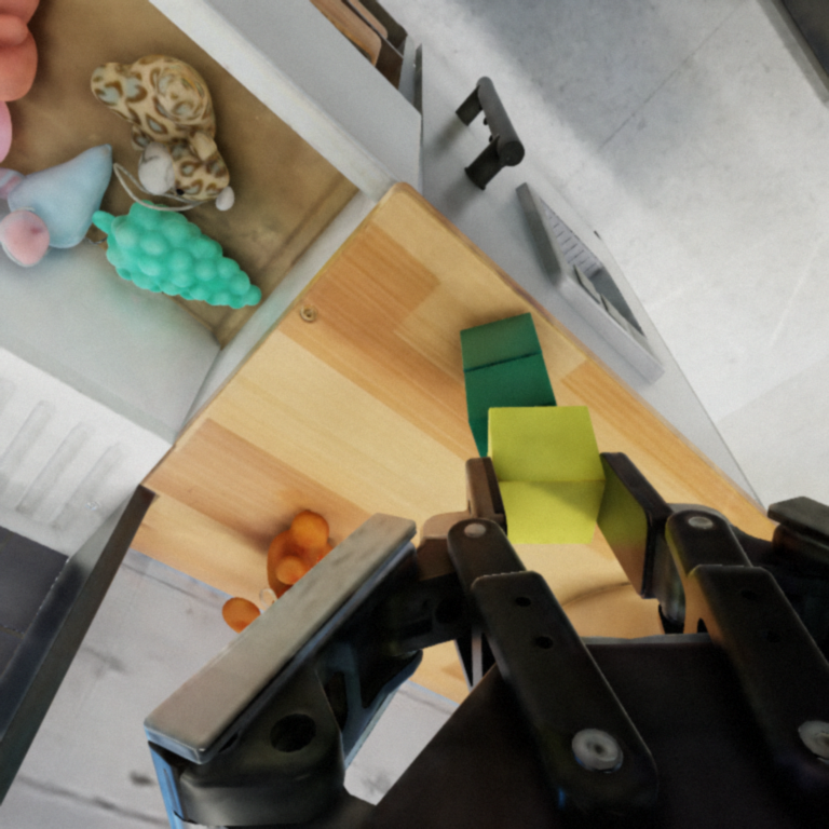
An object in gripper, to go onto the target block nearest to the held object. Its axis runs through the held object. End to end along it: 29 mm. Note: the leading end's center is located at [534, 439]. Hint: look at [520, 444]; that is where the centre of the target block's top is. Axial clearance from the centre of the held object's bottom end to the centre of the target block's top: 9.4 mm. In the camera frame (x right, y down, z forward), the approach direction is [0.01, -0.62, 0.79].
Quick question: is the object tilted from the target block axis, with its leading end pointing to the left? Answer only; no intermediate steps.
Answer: No

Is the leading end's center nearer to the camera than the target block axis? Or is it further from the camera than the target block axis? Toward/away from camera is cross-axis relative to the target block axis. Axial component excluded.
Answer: Nearer

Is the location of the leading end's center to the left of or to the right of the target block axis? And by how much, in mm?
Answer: Right, 4.8 mm

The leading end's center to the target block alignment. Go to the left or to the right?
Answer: Left

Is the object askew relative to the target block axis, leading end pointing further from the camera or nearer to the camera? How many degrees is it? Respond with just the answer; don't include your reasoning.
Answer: Nearer, 4°

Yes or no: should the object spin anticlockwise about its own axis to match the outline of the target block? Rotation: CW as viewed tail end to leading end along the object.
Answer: Yes

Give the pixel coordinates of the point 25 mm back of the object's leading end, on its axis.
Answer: [543, 502]

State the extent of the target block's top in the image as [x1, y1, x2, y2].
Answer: [467, 401, 570, 483]

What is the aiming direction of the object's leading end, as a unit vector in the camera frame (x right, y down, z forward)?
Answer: [0.04, -0.69, 0.73]

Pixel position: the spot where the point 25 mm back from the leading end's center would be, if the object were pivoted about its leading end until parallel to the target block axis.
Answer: [547, 497]

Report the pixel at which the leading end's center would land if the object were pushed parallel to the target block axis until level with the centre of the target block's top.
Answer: [530, 420]
